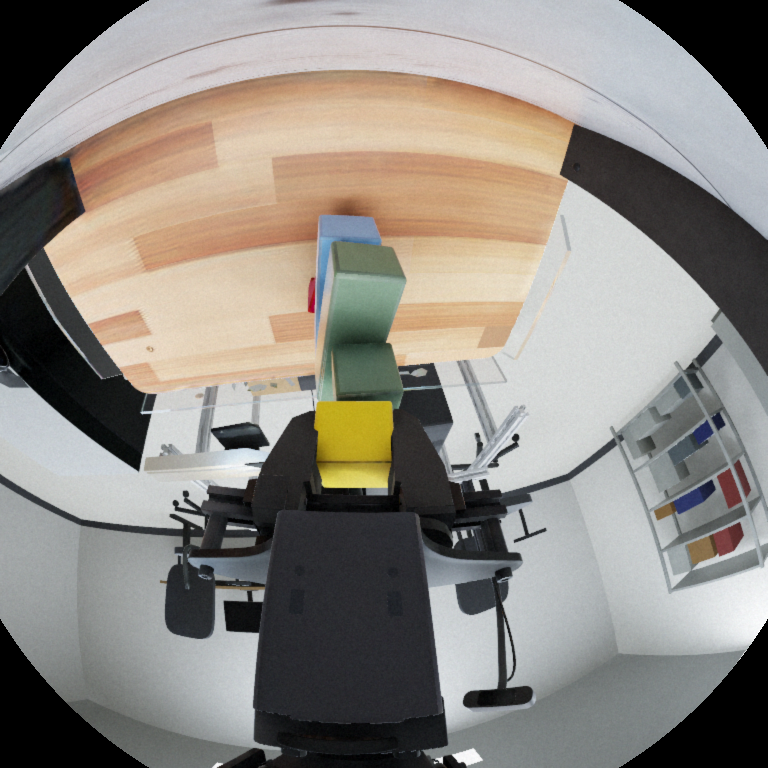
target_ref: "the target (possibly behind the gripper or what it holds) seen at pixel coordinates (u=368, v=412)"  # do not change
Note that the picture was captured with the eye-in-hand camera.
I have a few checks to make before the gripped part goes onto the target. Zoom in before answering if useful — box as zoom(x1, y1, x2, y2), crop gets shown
zoom(280, 350, 460, 530)
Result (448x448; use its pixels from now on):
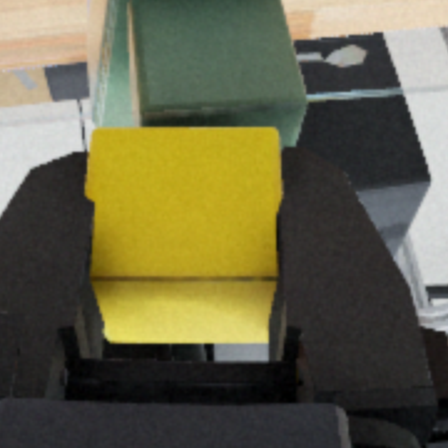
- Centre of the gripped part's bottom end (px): (188, 172)
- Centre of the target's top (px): (220, 156)
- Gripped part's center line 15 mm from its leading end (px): (187, 251)
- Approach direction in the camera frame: [-0.17, -0.80, 0.58]
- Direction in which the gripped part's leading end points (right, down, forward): [-0.03, -0.79, 0.61]
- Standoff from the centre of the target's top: 4 mm
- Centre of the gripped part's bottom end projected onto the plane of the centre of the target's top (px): (185, 150)
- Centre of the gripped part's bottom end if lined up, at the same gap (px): (223, 177)
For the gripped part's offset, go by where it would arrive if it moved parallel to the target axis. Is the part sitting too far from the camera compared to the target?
No
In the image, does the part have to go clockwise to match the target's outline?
Yes.
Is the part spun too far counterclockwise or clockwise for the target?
Counterclockwise
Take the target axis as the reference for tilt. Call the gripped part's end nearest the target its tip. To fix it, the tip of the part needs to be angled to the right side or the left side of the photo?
It needs to be angled to the left side.
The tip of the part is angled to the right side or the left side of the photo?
It is angled to the right side.
